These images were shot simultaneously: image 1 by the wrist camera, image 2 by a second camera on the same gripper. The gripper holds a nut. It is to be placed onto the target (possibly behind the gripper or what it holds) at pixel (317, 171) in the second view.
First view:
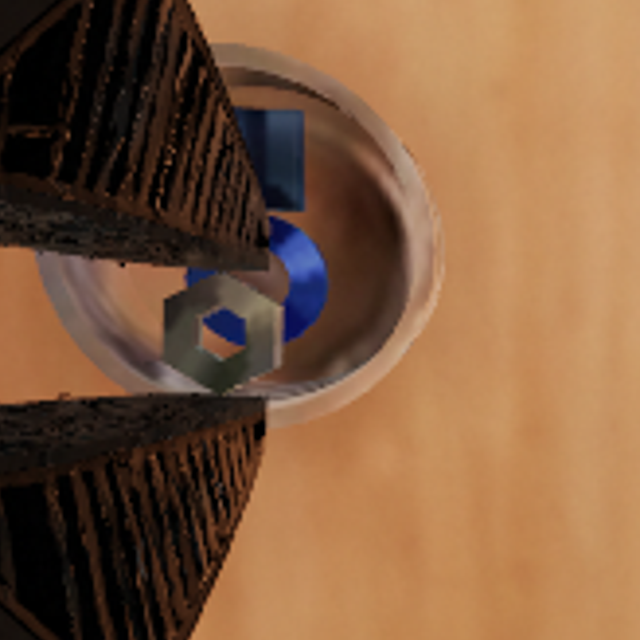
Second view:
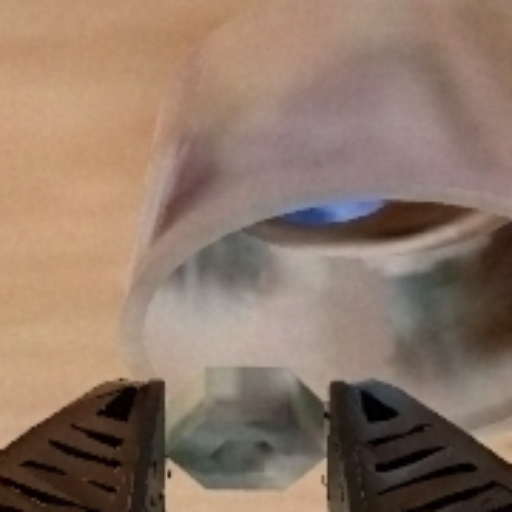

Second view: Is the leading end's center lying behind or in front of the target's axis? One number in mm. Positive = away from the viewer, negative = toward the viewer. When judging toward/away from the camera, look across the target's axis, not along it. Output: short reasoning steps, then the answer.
Leading end at x=245, y=403, target at x=317, y=171
Gap along the axis ≈ 23.0 mm
Pushed straight on, it lands at x=247, y=176
Its miss has a component of 4.4 px away from the viewer
Scale that way ≈ 6.78 px/mm
Offset = 4.4 / 6.78 = 0.6 mm
=> 0.6

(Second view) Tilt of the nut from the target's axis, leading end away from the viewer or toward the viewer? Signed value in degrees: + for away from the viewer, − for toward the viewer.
1

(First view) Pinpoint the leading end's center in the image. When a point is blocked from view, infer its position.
x=228, y=333

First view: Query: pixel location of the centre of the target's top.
x=255, y=280

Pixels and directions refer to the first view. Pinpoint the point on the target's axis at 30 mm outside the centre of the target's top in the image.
x=209, y=273

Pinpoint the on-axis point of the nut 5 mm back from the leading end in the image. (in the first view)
x=219, y=333

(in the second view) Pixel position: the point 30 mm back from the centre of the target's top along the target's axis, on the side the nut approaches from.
x=322, y=474

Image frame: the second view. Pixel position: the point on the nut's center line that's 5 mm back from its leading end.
x=245, y=456

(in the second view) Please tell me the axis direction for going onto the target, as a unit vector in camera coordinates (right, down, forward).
[0.04, -0.82, 0.57]

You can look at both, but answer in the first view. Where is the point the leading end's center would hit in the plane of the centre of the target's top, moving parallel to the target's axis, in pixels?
x=261, y=332

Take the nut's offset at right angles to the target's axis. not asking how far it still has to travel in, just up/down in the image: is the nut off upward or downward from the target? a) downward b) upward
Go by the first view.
a

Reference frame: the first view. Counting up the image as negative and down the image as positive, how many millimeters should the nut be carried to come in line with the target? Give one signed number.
-6.1 mm
